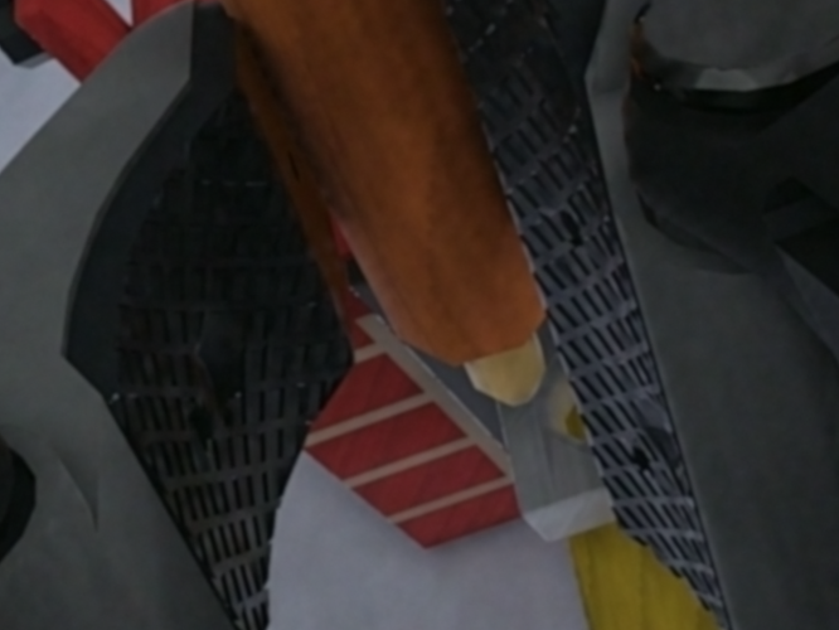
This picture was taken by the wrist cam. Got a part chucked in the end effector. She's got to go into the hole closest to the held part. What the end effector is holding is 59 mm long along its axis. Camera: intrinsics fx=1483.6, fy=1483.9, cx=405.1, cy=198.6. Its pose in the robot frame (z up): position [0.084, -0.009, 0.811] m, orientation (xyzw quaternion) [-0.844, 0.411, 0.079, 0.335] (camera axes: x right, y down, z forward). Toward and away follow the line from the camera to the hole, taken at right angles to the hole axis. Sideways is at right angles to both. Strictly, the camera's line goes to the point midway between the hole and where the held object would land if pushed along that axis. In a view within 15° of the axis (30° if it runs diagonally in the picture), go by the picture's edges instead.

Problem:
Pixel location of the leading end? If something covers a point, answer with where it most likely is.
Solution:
(517, 389)
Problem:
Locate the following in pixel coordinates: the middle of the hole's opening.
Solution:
(584, 395)
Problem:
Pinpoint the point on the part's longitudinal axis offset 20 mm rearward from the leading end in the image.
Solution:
(461, 257)
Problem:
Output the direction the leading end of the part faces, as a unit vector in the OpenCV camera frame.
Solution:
[0.27, 0.59, 0.76]
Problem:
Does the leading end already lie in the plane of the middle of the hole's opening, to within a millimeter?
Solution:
no
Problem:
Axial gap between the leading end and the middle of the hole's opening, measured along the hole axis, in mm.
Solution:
6 mm
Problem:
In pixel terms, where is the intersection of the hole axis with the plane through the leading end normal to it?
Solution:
(561, 366)
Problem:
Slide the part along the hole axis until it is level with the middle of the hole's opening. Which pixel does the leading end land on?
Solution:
(541, 417)
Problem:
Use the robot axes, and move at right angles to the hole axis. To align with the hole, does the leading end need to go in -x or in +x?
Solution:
+x
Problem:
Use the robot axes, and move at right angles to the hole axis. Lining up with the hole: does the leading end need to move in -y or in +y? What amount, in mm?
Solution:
2 mm -y
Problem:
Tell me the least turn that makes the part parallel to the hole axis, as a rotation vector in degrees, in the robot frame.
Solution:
[-3, -9, 0]
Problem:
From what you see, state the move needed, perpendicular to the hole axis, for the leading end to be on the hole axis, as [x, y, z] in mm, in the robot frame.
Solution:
[3.8, -1.9, 0.0]
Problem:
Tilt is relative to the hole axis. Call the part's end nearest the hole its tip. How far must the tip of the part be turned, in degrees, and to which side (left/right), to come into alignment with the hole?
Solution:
9 degrees, right
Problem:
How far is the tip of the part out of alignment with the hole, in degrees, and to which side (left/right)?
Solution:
9 degrees, left
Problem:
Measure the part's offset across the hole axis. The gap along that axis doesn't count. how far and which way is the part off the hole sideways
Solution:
4 mm left
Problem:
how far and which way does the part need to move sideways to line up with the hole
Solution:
4 mm right
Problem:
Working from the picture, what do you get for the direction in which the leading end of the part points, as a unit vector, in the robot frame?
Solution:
[-0.16, 0.05, -0.99]
